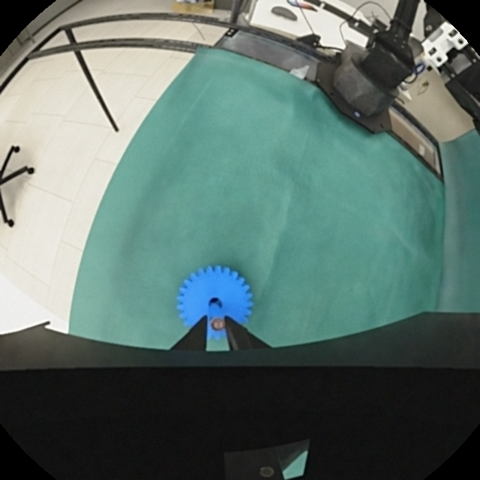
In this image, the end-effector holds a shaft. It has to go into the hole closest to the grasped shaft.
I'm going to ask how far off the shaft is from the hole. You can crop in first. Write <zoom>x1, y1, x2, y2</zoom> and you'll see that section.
<zoom>160, 250, 260, 350</zoom>
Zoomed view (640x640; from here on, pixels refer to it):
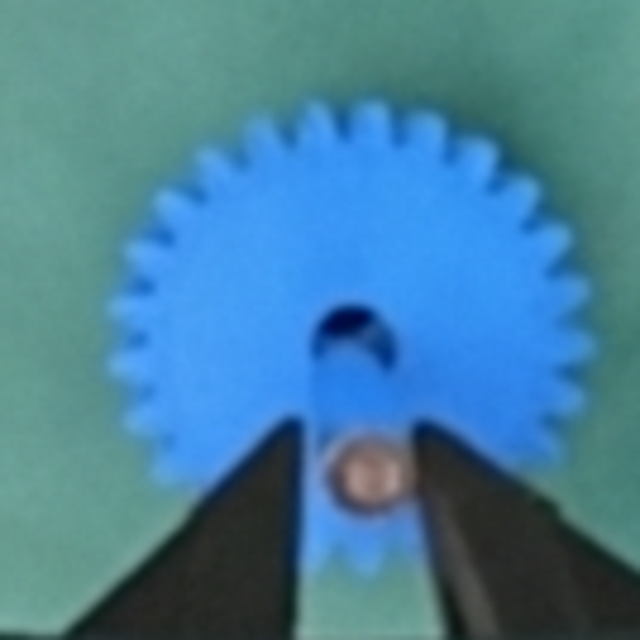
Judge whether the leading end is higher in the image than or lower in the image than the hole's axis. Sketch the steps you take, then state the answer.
Leading end at (347, 382), hole at (354, 346)
Gap along the axis ≈ 12.7 mm
Pushed straight in, it lands at (343, 366)
Its miss has a component of 20.3 px down in the image
Scale that way ≈ 5.87 px/mm
Offset = 20.3 / 5.87 = 3.5 mm
So: Lower
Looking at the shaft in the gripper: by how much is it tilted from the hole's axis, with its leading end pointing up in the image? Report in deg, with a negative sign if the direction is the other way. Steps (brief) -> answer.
Leading end at (347, 382)
50 mm back along its center line: (370, 477)
If it were straight, that would be at (369, 468)
The difference has a component of 8.3 px down in the image
At about 7.89 px/mm, that's 8.3 / 7.89 = 1.1 mm
Its rear end leans asin(1.1 / 50) = 1° that way, so its leading end points up in the image
So: +1
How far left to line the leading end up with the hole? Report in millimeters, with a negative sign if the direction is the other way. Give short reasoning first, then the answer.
Leading end at (347, 382), hole at (354, 346)
Gap along the axis ≈ 12.7 mm
Pushed straight in, it lands at (343, 366)
Its miss has a component of 11.6 px left
Scale that way ≈ 6.06 px/mm
Offset = 11.6 / 6.06 = 1.9 mm
So: -1.9
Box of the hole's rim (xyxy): [313, 306, 395, 386]
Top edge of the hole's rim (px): (354, 305)
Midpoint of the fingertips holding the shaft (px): (358, 435)
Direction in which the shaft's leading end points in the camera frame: [-0.18, 0.10, 0.98]
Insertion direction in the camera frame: [-0.17, 0.12, 0.98]
